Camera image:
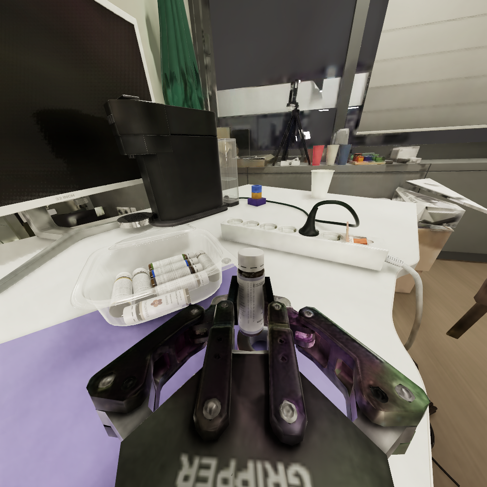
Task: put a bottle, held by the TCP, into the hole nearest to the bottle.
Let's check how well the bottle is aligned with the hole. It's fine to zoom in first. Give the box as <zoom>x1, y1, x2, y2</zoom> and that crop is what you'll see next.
<zoom>170, 240, 310, 380</zoom>
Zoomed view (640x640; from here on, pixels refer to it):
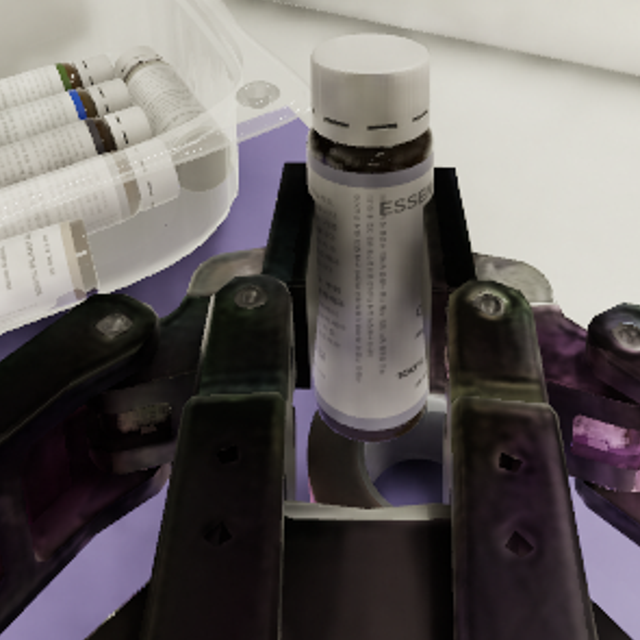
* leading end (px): [370, 399]
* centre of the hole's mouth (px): [426, 451]
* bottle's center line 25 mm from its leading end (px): [370, 298]
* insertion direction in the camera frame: [0.03, 0.88, 0.48]
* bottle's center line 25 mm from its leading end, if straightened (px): [369, 315]
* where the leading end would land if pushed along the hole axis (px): [371, 446]
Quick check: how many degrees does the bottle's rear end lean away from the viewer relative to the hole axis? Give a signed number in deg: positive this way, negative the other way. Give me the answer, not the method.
11
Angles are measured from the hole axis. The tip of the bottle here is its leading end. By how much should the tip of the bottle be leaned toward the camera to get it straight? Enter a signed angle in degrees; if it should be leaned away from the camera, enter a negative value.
-11°
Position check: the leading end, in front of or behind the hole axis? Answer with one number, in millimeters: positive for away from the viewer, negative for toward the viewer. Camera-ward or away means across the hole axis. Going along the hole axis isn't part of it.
0
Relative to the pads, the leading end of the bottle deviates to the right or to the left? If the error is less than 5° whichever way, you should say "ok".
ok
